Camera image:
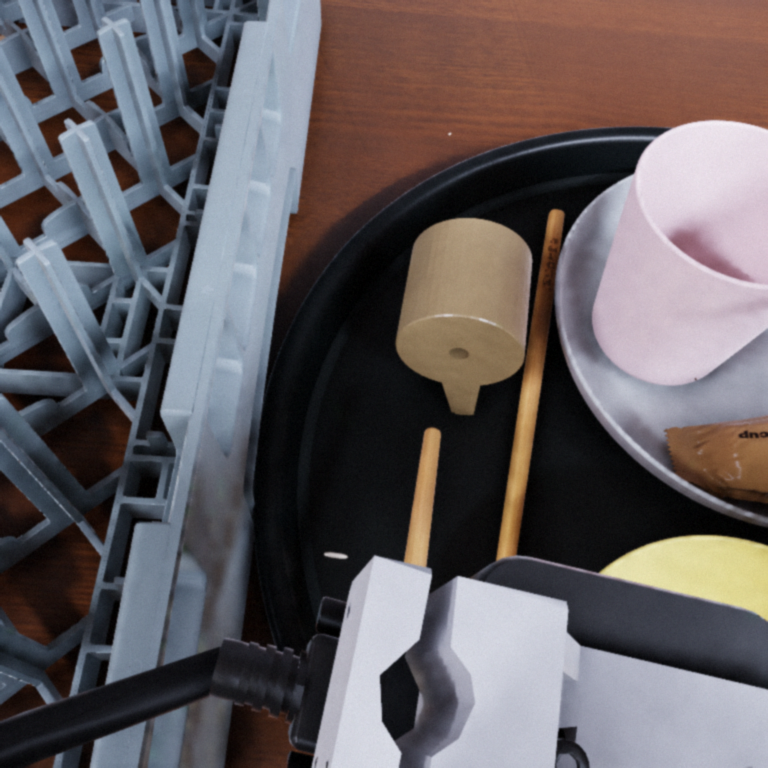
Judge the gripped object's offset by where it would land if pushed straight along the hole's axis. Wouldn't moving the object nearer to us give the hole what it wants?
No
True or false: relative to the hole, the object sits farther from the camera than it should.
False
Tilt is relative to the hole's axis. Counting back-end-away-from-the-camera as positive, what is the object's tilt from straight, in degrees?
-7 degrees
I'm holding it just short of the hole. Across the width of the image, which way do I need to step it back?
To the right.
